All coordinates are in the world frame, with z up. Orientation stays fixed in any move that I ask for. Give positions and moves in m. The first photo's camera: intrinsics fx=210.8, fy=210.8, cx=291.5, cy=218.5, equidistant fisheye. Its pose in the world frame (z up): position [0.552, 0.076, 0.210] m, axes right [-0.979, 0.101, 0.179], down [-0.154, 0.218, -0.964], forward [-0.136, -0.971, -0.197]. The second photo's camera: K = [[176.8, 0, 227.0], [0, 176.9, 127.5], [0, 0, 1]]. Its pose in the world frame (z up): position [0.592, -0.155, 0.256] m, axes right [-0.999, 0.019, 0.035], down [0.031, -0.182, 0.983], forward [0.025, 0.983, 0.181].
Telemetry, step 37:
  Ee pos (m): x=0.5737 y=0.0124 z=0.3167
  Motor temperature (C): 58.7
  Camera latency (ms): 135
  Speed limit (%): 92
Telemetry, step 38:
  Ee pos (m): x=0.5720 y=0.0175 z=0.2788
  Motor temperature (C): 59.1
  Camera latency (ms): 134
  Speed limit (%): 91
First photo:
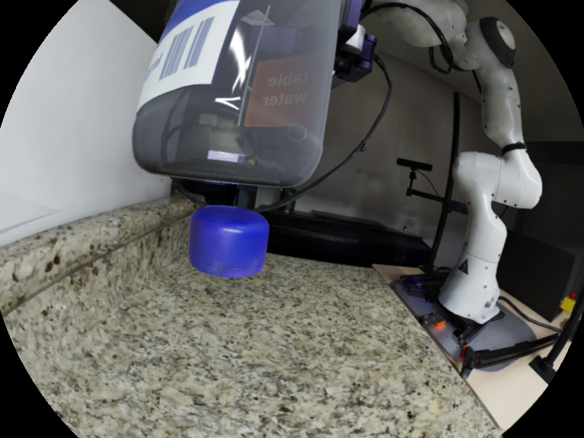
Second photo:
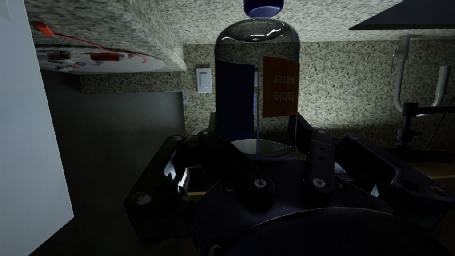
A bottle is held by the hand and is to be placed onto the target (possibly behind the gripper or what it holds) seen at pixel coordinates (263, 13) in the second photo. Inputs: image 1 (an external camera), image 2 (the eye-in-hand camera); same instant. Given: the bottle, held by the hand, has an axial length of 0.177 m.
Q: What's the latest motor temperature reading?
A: 59.1 C

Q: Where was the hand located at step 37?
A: x=0.5737 y=0.0124 z=0.3167
